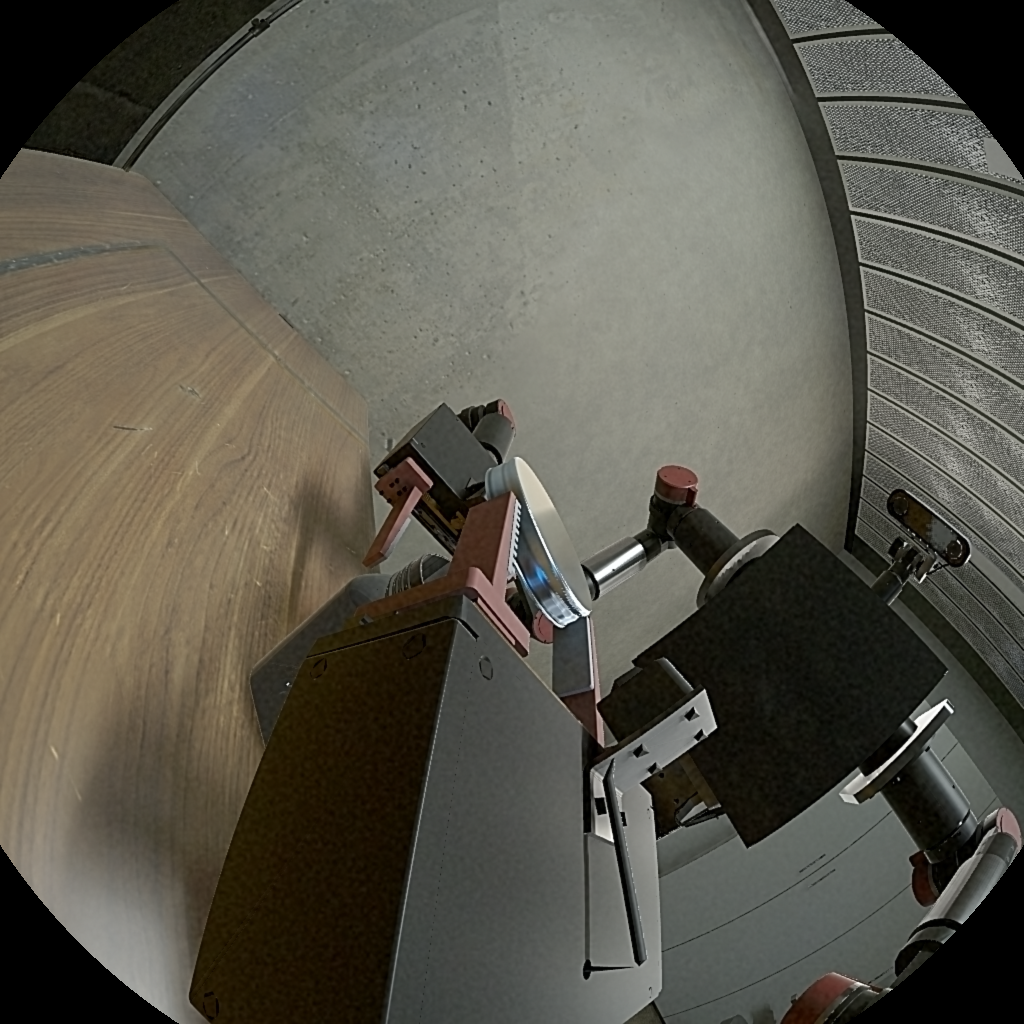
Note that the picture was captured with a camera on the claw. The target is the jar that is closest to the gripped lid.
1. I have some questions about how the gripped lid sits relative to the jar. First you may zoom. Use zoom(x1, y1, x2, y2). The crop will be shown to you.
zoom(340, 430, 720, 810)
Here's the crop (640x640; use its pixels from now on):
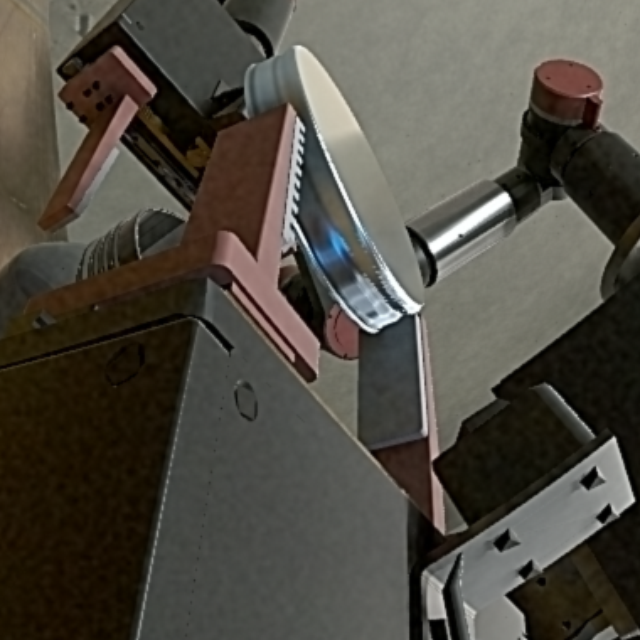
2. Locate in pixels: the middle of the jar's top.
(229, 313)
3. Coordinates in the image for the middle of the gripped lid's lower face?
(316, 199)
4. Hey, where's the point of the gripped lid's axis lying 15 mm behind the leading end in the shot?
(363, 177)
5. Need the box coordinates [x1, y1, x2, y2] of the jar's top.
[135, 206, 312, 429]
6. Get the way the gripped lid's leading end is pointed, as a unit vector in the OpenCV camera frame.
[-0.88, 0.43, 0.21]
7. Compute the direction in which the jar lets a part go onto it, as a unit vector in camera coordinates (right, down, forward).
[-0.78, 0.62, 0.12]
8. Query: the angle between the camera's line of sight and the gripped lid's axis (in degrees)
77.5°
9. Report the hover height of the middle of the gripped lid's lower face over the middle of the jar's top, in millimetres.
38 mm
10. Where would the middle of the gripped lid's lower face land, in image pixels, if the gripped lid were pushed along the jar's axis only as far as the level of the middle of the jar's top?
(215, 276)
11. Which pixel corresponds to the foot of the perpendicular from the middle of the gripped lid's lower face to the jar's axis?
(335, 234)
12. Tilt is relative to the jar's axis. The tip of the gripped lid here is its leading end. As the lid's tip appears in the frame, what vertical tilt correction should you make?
Tip tilted down
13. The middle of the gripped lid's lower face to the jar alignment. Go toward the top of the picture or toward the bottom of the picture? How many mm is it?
Down, 11 mm
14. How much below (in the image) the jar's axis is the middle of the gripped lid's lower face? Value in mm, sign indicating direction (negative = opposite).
-11
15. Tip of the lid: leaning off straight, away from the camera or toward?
Away
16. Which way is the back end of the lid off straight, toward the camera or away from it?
Toward the camera, by 4.2°.
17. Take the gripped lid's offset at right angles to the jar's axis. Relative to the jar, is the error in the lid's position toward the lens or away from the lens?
Away from the lens
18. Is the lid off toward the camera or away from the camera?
away from the camera
